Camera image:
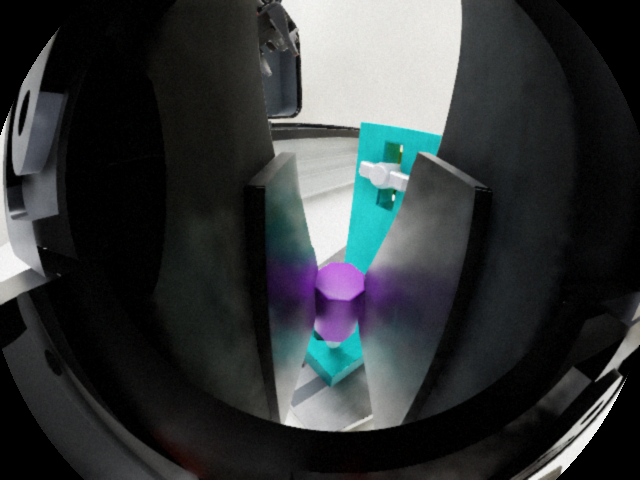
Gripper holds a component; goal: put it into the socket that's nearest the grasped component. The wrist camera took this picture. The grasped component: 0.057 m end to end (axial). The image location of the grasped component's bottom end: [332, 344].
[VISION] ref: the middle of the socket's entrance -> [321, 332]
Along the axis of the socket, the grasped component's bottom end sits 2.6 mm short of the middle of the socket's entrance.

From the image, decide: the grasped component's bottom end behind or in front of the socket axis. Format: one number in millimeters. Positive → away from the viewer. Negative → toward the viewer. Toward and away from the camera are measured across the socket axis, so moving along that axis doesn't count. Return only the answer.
-9

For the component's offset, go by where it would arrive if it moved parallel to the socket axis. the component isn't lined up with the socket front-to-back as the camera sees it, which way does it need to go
back, away from the camera

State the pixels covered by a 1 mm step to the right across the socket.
1.7

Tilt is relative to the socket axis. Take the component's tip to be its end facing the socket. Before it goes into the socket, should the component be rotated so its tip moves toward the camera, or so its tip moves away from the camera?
It should be rotated so its tip moves toward the camera.

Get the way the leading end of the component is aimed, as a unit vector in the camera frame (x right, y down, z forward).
[0.00, 0.75, 0.66]

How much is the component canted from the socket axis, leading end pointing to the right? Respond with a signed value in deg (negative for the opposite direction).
+2

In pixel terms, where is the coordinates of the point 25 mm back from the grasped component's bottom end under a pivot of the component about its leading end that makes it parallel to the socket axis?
[337, 314]

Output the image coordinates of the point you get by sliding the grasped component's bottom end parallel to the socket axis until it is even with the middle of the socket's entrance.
[332, 346]

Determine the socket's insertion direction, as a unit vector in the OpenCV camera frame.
[-0.06, 0.87, 0.49]

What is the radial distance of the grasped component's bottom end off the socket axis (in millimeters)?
11 mm
